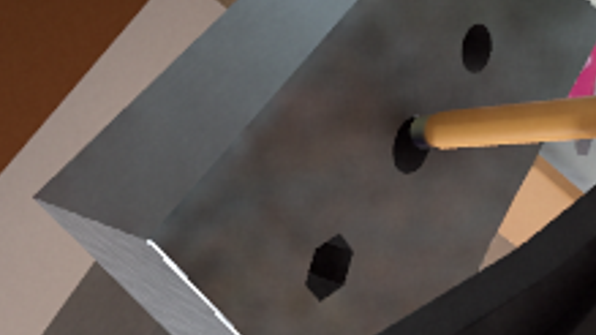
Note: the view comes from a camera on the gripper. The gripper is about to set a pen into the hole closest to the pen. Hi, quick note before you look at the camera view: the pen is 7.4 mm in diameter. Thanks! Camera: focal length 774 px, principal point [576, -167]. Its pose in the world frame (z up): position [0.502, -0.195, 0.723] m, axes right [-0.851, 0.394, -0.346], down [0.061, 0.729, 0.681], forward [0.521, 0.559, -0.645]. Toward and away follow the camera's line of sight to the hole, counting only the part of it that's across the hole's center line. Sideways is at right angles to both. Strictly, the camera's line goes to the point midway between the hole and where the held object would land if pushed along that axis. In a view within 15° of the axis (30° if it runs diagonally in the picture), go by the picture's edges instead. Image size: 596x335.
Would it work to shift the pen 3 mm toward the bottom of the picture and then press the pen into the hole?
No. Swing the pen's back end 10 degrees toward the bottom of the picture and 9 degrees further from the camera, pivoting on its leading end. Then make that move, and push it straight in.
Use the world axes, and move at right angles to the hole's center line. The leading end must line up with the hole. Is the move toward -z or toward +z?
+z
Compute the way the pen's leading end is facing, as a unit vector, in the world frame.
[0.97, 0.20, 0.10]
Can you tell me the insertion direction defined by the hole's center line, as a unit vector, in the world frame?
[1.00, 0.00, 0.00]
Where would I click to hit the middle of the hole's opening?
[412, 144]
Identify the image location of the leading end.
[418, 131]
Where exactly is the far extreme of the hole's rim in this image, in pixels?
[430, 147]
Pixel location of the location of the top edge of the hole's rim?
[419, 115]
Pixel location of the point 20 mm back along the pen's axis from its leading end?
[483, 126]
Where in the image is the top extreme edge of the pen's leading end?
[420, 115]
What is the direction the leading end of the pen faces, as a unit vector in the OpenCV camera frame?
[-0.78, 0.27, 0.56]
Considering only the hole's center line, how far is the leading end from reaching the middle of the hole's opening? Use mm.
1 mm
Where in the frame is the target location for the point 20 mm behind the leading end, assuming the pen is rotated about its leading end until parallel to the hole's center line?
[490, 145]
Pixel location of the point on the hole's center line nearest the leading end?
[415, 145]
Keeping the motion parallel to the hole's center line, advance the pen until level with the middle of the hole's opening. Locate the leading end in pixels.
[415, 131]
